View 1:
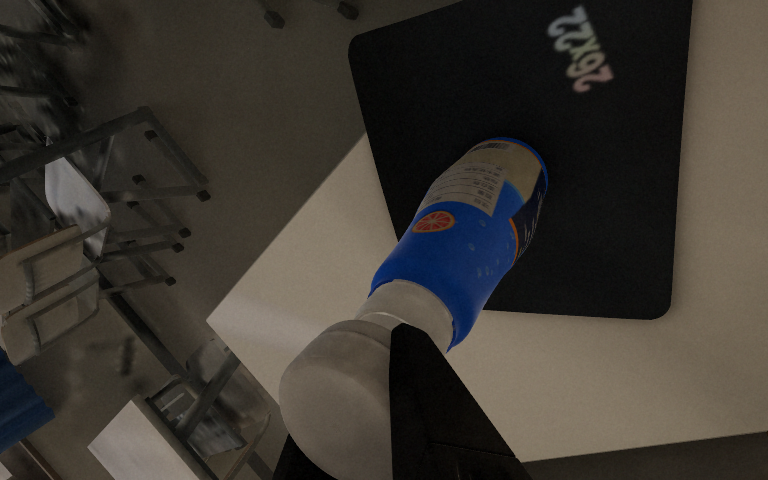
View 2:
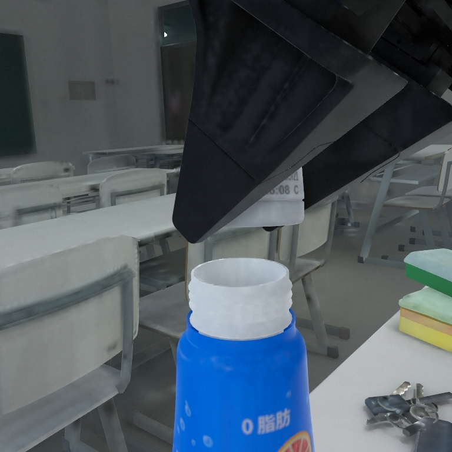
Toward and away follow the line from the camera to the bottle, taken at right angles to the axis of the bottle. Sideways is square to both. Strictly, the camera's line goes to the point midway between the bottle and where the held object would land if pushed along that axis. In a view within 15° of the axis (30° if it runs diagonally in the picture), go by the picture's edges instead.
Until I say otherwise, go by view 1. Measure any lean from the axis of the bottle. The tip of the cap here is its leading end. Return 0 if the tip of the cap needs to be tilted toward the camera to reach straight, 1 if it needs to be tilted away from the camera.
0

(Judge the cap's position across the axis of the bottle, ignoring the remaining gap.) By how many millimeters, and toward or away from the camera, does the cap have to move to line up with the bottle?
2.6 mm away from the camera.

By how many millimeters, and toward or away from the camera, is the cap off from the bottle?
2.6 mm toward the camera.
